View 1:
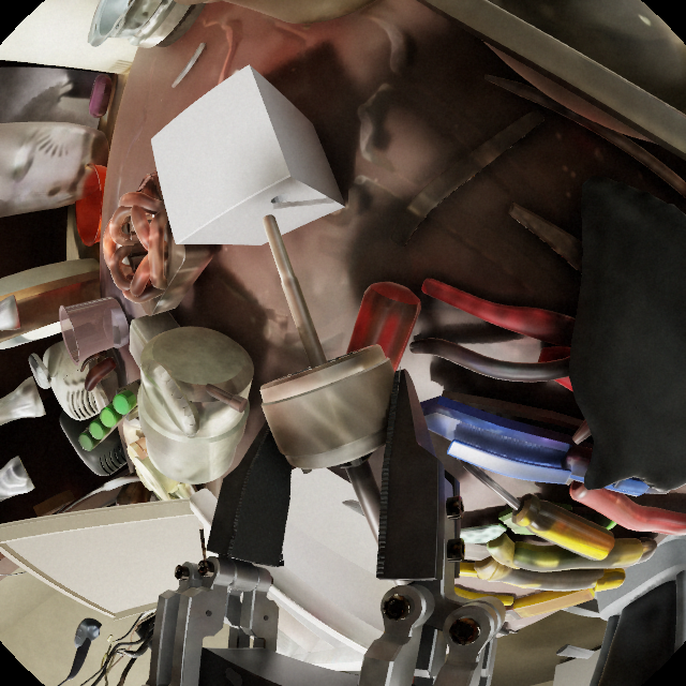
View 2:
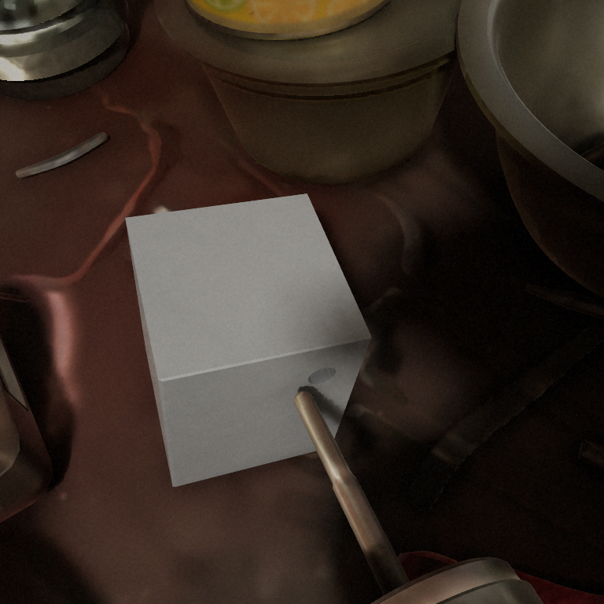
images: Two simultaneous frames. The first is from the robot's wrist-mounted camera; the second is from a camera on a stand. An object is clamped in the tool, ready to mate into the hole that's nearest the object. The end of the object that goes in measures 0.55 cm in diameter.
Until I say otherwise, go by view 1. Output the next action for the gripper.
Swing the object's back end 10° further from the camera, pivoting on its leading end. Move the object 6 mm to the right and 3 mm nearer to the camera. Then slide it straight in.
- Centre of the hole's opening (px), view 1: (280, 198)
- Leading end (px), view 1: (268, 217)
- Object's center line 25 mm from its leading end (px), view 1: (289, 281)
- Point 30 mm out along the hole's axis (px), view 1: (309, 278)
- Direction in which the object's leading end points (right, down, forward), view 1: [-0.34, -0.94, 0.02]
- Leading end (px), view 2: (301, 396)
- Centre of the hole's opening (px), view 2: (321, 375)
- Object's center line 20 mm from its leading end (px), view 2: (335, 464)
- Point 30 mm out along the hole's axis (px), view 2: (364, 489)
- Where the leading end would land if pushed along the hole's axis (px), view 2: (296, 381)
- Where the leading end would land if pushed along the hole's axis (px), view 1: (264, 206)
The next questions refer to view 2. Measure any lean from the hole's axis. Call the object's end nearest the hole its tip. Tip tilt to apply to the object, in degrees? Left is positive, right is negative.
-6°
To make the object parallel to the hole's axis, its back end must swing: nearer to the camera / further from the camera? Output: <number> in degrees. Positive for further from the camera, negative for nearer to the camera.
8
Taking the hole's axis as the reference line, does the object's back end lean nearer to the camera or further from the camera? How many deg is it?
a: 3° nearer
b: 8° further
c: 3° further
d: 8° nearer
d
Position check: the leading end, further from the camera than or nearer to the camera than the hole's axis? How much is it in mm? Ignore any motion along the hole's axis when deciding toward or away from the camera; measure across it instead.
2 mm nearer
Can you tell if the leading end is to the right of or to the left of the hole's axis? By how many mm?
6 mm left
